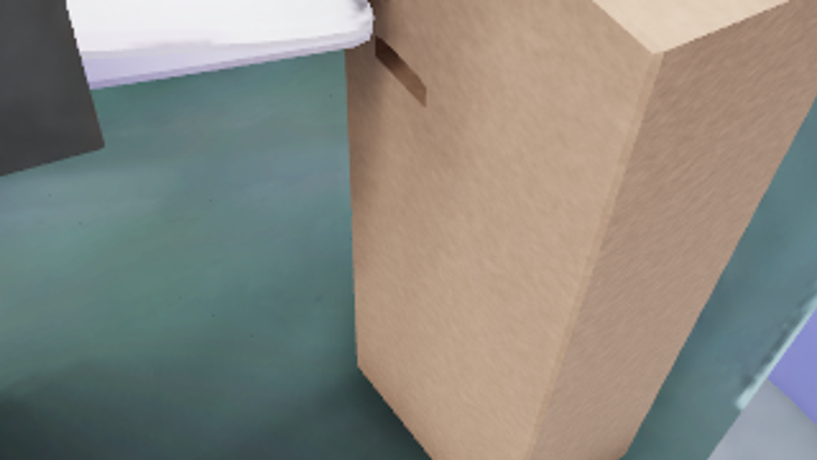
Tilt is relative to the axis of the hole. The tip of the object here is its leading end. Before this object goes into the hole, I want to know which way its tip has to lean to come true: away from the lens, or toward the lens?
Toward the lens
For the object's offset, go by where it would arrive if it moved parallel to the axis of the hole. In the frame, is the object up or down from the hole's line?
It's up from the line in the frame.
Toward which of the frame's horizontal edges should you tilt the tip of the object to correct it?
Toward the top edge
